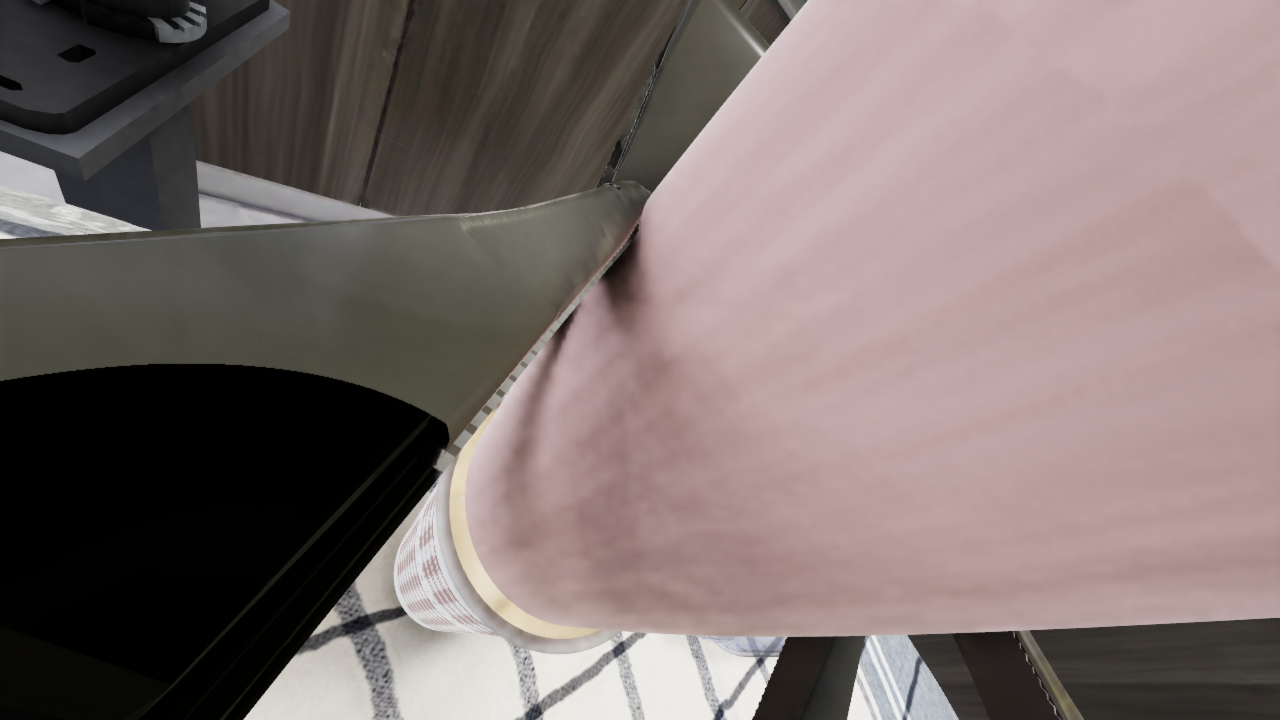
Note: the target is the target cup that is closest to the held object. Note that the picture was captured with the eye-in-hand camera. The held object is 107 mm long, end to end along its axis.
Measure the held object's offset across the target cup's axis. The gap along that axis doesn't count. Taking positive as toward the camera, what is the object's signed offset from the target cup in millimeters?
+5.1 mm
